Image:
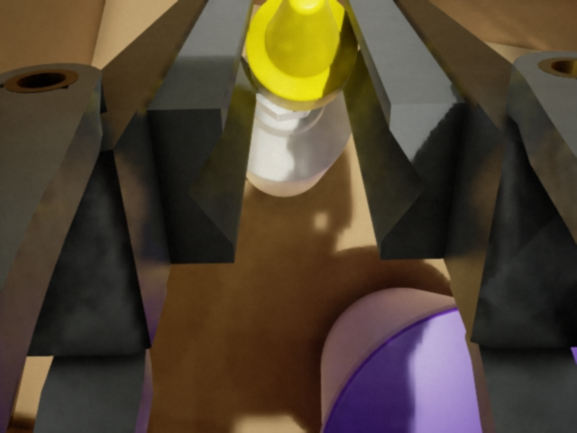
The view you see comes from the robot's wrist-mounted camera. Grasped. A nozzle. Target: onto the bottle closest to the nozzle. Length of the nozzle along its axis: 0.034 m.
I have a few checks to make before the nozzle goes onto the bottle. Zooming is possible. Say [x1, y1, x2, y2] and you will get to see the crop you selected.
[220, 0, 430, 210]
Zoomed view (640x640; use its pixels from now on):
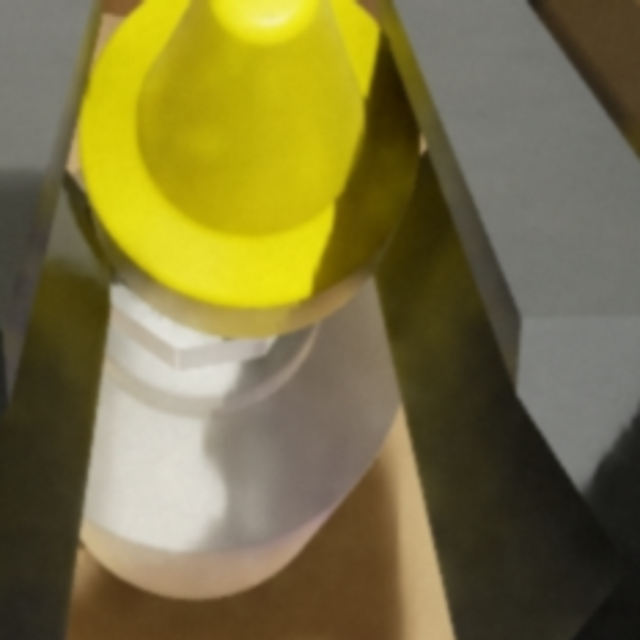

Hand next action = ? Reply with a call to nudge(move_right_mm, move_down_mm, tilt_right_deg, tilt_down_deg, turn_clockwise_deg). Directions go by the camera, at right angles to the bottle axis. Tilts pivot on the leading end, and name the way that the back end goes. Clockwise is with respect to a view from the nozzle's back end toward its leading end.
nudge(-2.7, 2.8, 0, 0, 0)
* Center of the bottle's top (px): (203, 231)
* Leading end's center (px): (244, 186)
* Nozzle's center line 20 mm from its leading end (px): (255, 83)
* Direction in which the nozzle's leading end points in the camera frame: [-0.01, 0.01, 1.00]

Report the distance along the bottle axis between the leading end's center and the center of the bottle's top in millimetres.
Hard to tell from nearly end-on: roughly 0 to 10 mm. A side view would settle it.
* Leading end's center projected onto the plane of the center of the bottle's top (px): (244, 188)
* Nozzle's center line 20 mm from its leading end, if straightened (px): (255, 82)
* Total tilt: 0°
